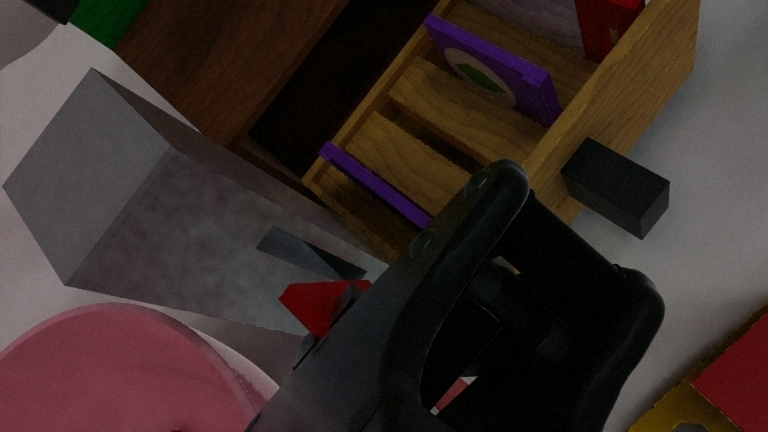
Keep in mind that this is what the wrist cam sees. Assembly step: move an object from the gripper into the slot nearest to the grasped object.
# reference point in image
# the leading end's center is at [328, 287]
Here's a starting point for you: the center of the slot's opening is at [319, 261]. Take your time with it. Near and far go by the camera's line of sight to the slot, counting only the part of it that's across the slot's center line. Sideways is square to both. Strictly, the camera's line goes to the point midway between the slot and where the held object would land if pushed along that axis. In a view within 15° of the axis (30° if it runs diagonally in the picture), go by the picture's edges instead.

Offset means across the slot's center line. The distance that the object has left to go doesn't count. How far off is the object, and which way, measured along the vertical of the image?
3.2 mm toward the bottom

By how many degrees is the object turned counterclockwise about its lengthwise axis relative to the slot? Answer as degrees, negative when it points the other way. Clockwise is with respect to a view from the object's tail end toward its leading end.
7

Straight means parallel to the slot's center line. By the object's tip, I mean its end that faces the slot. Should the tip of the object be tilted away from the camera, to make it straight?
Yes

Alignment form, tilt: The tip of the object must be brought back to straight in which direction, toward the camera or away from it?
The tip must be brought back 13° away from the camera.

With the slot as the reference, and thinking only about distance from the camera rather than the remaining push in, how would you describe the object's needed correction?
Closer to the camera

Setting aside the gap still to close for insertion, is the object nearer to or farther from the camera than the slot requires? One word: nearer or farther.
farther
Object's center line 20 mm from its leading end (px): [381, 339]
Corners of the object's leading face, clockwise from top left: [289, 282], [367, 279], [357, 291], [277, 299]
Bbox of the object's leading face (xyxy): [277, 279, 367, 299]
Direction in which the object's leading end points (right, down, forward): [-0.71, -0.62, 0.32]
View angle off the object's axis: 72°
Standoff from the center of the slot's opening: 6.3 mm
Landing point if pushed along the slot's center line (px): [314, 273]
